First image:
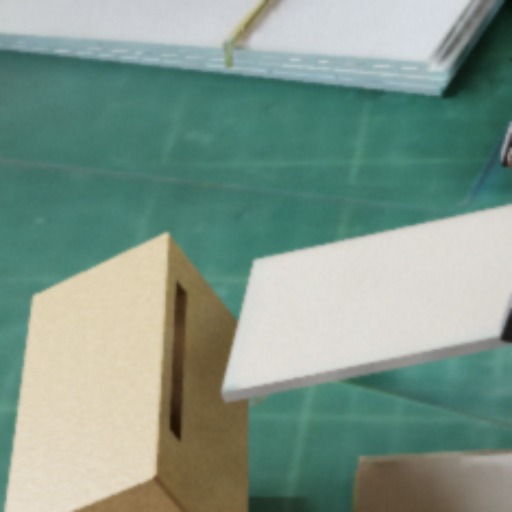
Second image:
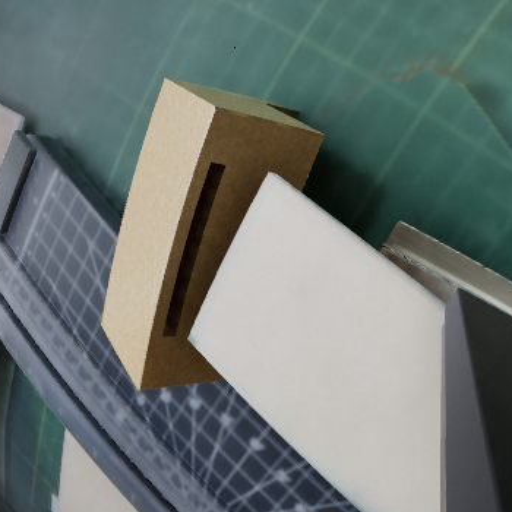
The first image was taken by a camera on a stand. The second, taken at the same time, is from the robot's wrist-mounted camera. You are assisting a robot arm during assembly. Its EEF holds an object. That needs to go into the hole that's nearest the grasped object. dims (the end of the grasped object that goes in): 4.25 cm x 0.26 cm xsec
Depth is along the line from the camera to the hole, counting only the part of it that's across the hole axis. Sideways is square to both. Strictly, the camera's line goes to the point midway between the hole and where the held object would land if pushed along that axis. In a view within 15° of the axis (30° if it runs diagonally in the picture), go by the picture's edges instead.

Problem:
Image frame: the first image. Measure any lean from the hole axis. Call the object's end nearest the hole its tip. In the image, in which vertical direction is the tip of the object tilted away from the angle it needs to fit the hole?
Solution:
Up
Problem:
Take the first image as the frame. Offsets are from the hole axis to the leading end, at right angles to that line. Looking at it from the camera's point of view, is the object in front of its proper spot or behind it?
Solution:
behind
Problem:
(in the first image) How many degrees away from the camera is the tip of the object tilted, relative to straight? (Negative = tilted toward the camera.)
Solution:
-2°
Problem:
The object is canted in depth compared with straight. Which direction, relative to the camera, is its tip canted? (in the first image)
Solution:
Toward the camera
